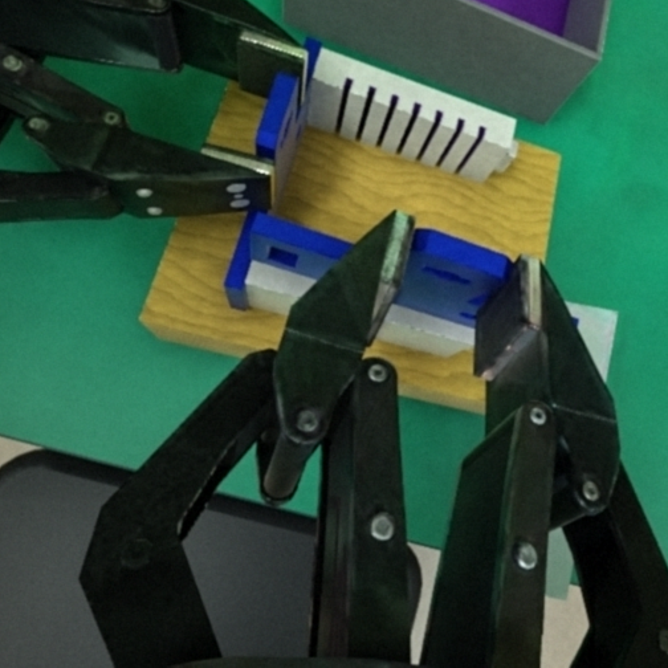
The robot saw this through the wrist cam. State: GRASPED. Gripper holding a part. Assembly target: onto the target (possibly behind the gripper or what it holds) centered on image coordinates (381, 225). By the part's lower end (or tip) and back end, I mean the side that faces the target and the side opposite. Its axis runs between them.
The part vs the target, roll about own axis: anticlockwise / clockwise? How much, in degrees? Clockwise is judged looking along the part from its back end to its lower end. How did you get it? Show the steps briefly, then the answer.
Across its lower end, its midline runs from (253, 251) to (529, 338)
Matched to the target, that would run from (251, 254) to (529, 334)
So it's rolled about 2° clockwise
So: 2° clockwise

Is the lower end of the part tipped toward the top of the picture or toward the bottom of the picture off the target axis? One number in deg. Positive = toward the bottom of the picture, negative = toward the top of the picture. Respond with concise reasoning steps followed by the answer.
Lower end at (400, 297)
50 mm back along its center line: (446, 267)
If it were straight, that would be at (439, 253)
The difference has a component of 12.9 px toward the bottom of the picture
At about 3.64 px/mm, that's 12.9 / 3.64 = 3.5 mm
Its back end leans asin(3.5 / 50) = 4° that way, so its lower end points toward the top of the picture
So: -4

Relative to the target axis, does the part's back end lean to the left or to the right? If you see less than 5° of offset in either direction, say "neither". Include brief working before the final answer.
Lower end at (400, 297)
50 mm back along its center line: (446, 267)
If it were straight, that would be at (439, 253)
The difference has a component of 6.5 px to the right
At about 3.69 px/mm, that's 6.5 / 3.69 = 1.8 mm
Its back end leans asin(1.8 / 50) = 2° that way, so its lower end points to the left
So: neither

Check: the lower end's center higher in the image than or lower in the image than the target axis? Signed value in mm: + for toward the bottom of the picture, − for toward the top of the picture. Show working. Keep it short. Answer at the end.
Lower end at (400, 297), target at (381, 225)
Gap along the axis ≈ 37.2 mm
Pushed straight on, it lands at (381, 318)
Its miss has a component of 93.4 px toward the bottom of the picture
Scale that way ≈ 2.34 px/mm
Offset = 93.4 / 2.34 = 39.9 mm
So: 39.9
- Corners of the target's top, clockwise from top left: (243, 40), (562, 154), (522, 412), (136, 321)
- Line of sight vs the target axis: 23°
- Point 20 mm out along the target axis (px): (390, 207)
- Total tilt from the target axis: 5°
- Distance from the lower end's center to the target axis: 40.0 mm
